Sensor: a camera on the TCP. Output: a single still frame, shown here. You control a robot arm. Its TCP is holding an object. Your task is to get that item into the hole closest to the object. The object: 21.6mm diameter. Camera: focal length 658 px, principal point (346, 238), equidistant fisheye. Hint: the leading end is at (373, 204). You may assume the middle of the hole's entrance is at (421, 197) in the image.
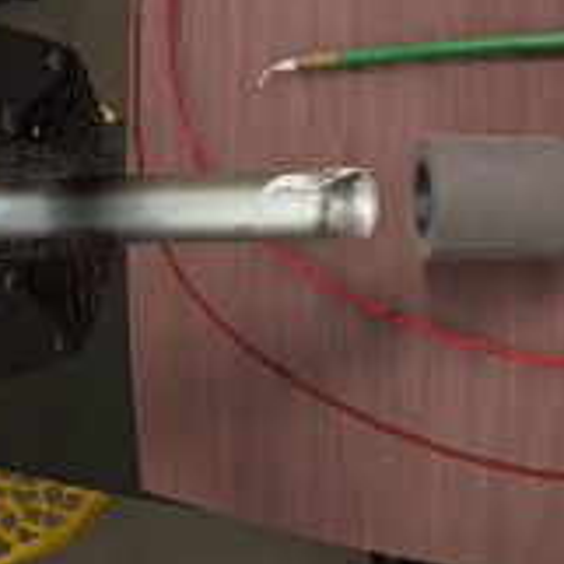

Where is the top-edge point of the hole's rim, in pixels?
(421, 163)
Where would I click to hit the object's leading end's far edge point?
(367, 204)
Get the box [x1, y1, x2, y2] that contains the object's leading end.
[367, 172, 379, 235]
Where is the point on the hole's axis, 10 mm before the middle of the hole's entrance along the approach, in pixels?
(392, 197)
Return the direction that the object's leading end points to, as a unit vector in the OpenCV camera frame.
[0.99, -0.02, 0.14]
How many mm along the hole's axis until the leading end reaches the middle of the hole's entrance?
18.1 mm
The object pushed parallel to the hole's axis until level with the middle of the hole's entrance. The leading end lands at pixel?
(429, 203)
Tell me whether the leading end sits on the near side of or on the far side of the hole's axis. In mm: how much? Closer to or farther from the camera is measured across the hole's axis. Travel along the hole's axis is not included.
Unclear from this view: probably between 22.0 mm to the near side and 2.0 mm to the near side. I'd look again from closer, or from another side.
